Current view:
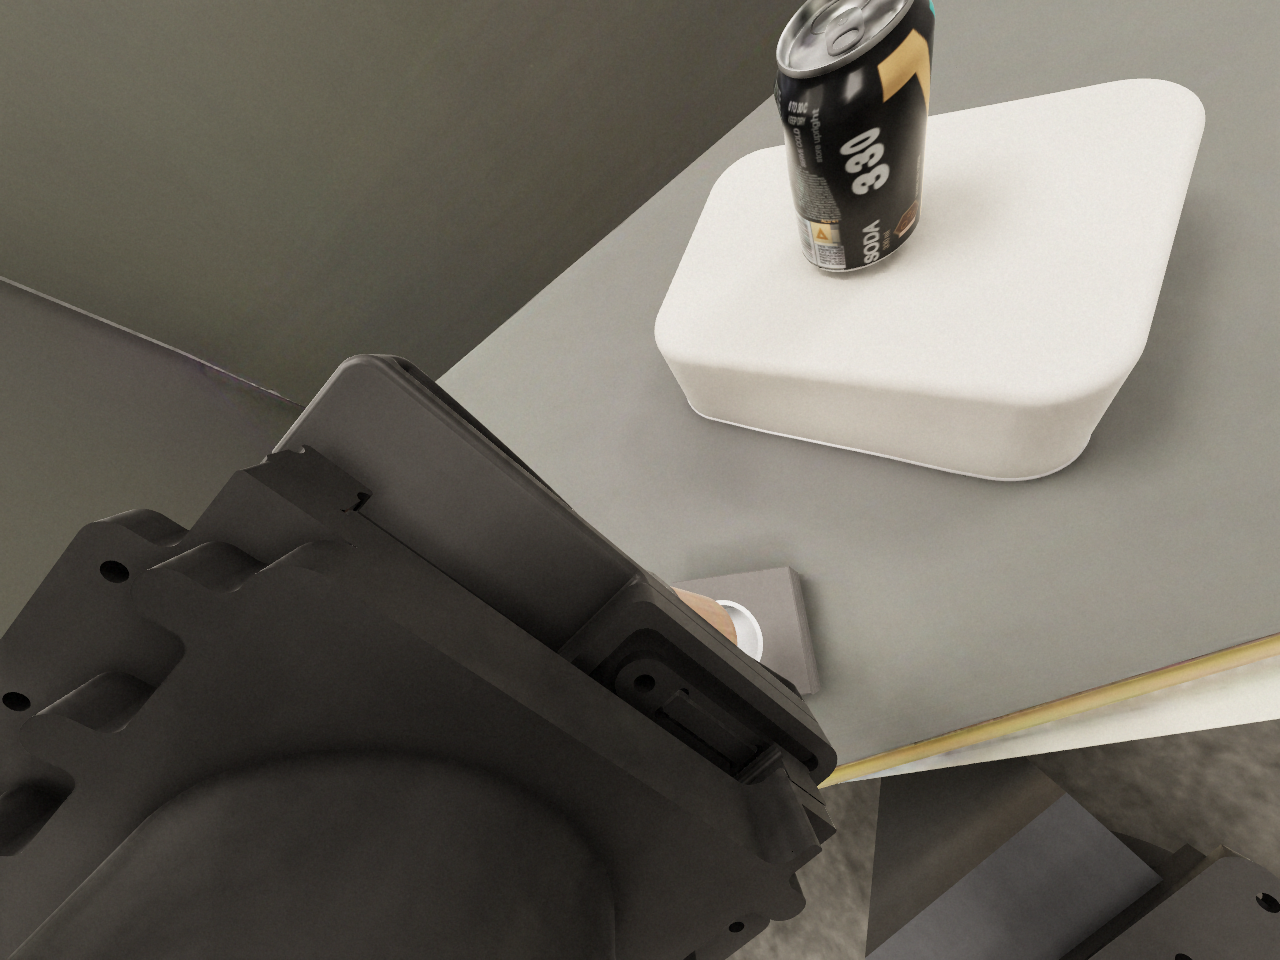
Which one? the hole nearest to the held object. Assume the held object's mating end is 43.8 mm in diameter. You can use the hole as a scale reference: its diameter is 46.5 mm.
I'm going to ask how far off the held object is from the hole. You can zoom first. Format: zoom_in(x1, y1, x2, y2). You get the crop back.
zoom_in(630, 500, 840, 710)
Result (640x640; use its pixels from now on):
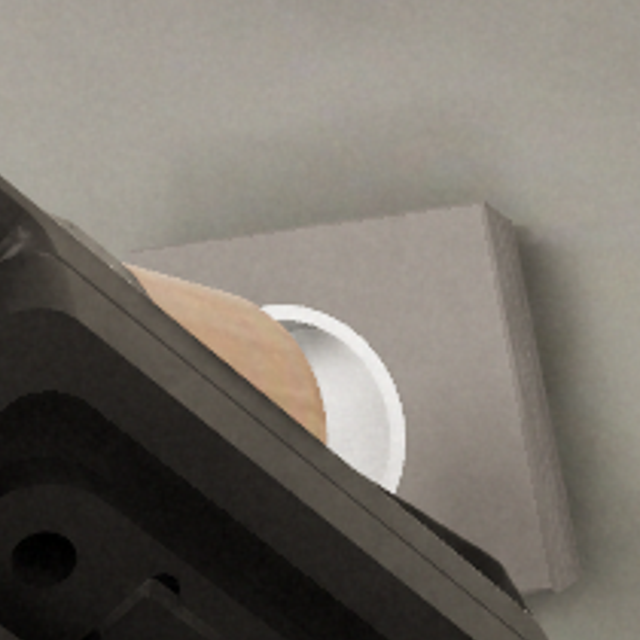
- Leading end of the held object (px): (197, 426)
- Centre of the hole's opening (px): (285, 427)
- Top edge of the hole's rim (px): (280, 319)
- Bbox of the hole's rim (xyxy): [188, 319, 389, 542]
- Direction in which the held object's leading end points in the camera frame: [0.50, 0.33, 0.80]
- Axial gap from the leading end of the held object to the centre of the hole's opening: 86 mm
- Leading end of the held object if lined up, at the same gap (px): (117, 423)
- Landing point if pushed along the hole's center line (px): (349, 430)

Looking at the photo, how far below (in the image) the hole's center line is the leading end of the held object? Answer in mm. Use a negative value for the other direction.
0

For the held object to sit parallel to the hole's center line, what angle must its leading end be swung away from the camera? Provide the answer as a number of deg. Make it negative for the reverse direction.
1

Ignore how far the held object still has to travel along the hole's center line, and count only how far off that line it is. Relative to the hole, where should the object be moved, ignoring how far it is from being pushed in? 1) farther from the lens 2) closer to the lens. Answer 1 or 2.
1
